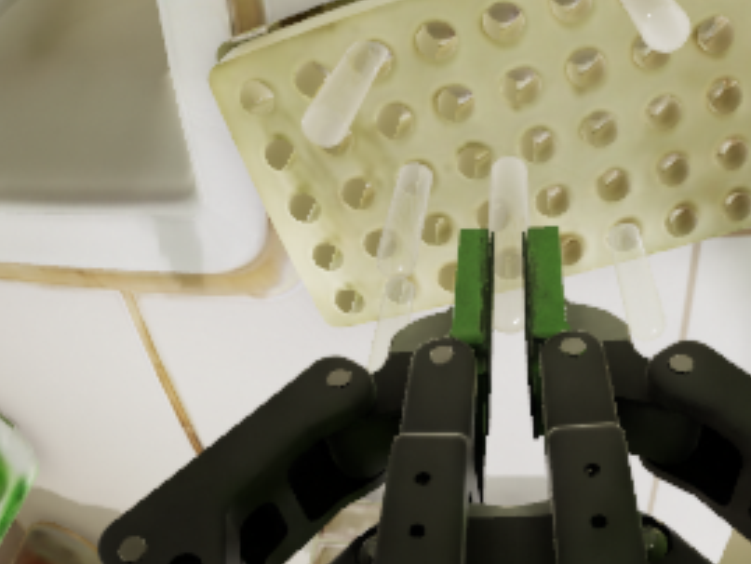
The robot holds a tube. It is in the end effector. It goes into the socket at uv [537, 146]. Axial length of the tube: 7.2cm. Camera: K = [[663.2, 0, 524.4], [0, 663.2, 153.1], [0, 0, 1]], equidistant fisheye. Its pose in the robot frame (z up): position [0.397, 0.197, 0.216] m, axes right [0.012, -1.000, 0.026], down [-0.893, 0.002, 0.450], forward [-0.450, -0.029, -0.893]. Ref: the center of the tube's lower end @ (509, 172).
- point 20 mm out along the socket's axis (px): (540, 176)
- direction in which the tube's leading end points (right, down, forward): [-0.02, -0.43, 0.90]
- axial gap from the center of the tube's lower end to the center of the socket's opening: 11.4 mm
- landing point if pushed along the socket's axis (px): (508, 155)
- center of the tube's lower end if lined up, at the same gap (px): (539, 163)

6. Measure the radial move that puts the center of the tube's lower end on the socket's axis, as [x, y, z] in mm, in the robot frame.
[3.3, -9.3, 0.0]

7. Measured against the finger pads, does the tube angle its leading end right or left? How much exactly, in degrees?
0 degrees

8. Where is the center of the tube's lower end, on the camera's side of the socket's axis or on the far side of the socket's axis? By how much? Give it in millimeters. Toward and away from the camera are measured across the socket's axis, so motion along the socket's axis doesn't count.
2.7 mm to the far side

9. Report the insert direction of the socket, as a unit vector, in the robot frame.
[0.00, 0.00, -1.00]

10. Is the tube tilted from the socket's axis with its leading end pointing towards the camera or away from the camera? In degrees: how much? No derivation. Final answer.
1 degree away
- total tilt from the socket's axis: 1 degree
